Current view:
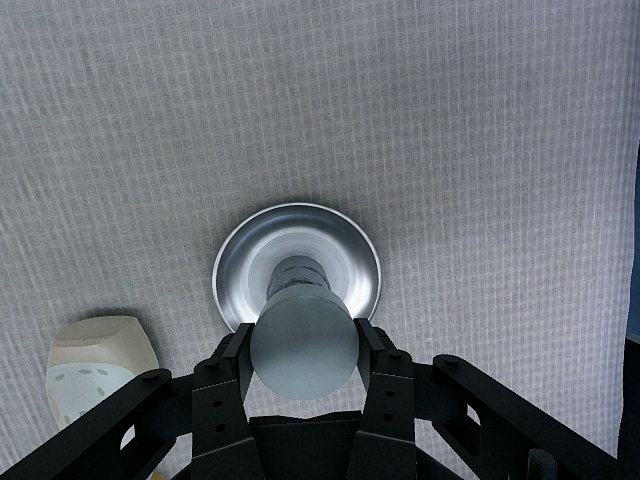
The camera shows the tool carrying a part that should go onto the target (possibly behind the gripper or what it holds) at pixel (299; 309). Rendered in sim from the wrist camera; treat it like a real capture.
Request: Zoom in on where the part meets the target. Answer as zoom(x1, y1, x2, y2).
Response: zoom(190, 210, 380, 400)
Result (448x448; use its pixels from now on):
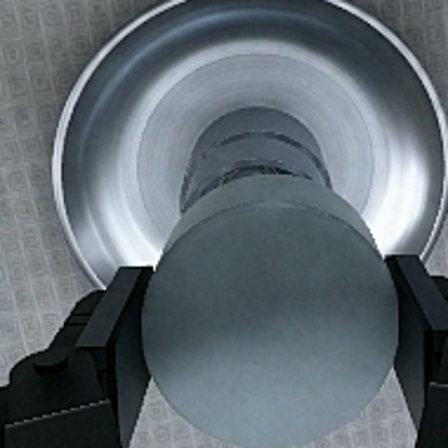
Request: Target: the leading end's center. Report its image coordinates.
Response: [271, 283]
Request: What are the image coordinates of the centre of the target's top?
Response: [258, 233]
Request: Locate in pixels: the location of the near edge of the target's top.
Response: [255, 158]
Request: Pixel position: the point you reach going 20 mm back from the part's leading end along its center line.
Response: [271, 324]
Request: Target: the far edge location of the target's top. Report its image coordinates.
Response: [260, 305]
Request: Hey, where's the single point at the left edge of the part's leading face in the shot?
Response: [158, 289]
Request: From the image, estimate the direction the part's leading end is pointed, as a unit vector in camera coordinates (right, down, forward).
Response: [-0.06, -0.10, 0.99]
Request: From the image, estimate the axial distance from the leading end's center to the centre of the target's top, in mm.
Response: 38.5 mm
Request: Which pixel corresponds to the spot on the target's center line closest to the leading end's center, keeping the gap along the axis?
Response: [259, 306]
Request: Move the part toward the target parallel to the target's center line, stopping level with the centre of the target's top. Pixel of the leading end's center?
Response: [267, 215]
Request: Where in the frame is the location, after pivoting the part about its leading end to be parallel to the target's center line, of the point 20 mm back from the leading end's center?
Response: [274, 333]
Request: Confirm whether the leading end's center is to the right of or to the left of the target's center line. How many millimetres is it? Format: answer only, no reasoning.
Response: right, 2.9 mm
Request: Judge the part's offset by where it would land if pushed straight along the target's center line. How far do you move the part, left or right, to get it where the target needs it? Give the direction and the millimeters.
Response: 2.9 mm left
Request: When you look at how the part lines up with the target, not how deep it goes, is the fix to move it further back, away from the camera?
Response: Yes
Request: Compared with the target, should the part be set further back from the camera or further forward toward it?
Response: Further back
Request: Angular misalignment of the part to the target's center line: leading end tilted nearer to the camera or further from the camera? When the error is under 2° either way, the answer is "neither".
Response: further
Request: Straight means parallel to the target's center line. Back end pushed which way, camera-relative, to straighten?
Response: Away from the camera.
